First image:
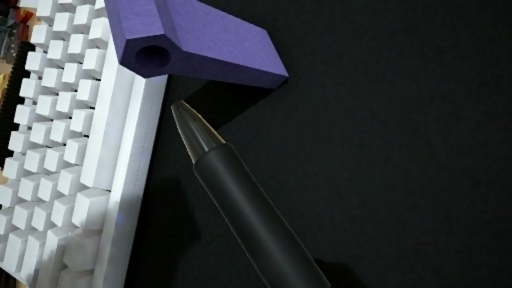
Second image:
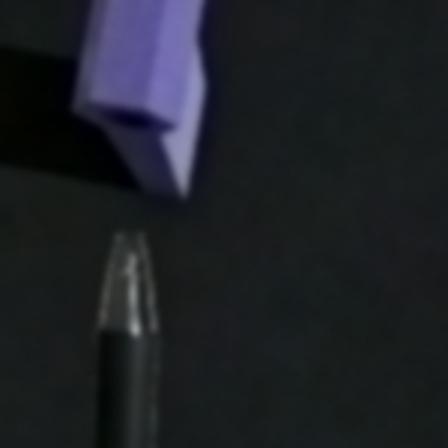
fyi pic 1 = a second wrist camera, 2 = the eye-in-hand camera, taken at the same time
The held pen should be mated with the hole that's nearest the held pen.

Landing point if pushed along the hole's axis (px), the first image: (160, 48)
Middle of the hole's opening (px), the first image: (153, 58)
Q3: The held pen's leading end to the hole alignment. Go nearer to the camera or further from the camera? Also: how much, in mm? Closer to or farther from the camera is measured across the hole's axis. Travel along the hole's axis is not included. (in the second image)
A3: 0.3 mm further
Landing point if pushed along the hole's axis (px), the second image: (150, 124)
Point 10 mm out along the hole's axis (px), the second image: (115, 172)
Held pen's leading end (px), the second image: (129, 231)
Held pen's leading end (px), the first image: (177, 105)
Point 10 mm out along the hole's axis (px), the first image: (161, 85)
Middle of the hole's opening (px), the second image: (125, 119)
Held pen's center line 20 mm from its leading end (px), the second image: (127, 344)
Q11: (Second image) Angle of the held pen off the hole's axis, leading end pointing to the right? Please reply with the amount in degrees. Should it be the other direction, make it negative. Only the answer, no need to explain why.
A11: -11
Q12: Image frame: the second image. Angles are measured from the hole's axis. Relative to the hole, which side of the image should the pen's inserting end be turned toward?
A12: Right
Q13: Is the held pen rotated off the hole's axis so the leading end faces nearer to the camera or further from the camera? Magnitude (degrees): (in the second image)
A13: 11° nearer
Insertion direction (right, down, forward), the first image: [-0.36, -0.89, 0.29]
